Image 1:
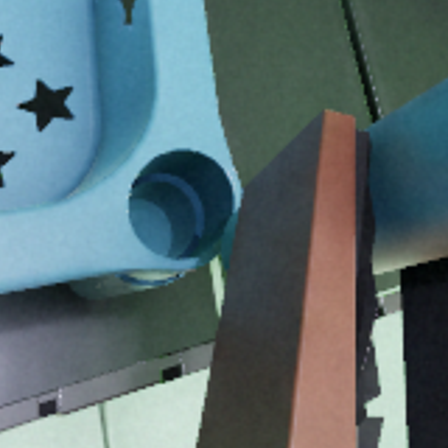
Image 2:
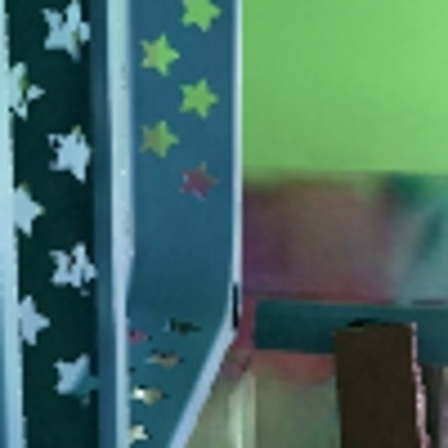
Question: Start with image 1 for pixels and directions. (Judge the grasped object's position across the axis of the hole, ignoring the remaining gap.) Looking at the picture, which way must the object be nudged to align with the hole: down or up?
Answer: Up
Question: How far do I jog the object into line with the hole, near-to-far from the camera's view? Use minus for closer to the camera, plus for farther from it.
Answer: -7.9 mm
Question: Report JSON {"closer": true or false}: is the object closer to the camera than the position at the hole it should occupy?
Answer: {"closer": false}
